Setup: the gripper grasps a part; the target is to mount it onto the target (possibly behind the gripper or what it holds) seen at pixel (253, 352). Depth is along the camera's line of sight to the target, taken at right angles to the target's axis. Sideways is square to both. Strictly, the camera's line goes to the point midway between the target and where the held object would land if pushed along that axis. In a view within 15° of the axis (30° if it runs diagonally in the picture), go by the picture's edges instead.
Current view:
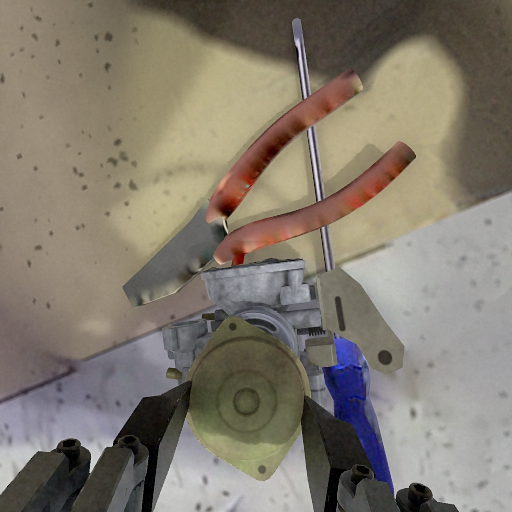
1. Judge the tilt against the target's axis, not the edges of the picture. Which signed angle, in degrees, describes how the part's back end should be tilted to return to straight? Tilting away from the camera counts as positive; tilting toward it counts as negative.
+10°

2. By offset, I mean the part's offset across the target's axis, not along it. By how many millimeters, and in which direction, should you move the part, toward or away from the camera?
16 mm toward the camera

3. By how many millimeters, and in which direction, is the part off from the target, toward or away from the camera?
16 mm away from the camera
